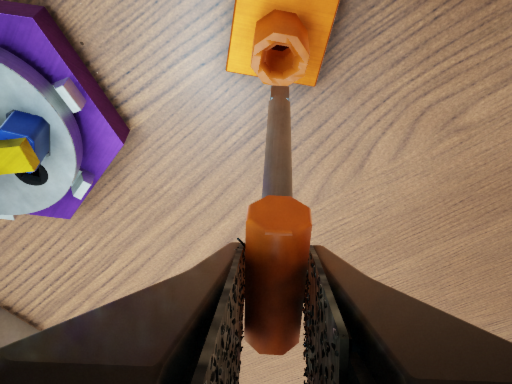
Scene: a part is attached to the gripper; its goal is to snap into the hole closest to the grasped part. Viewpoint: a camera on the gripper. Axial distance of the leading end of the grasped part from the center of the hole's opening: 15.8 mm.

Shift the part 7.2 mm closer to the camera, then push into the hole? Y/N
No. Tilt the part's rear end 8° farther from the camera, pivoting on its leading end. Then make that move, and slide it straight in.
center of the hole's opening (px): (279, 61)
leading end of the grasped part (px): (279, 92)
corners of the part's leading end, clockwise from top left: (272, 84), (287, 84), (286, 99), (271, 99)
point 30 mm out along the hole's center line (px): (279, 93)
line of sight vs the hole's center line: 26°
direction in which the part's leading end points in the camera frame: [0.05, -0.56, 0.83]
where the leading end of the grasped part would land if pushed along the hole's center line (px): (279, 75)
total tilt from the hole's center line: 8°
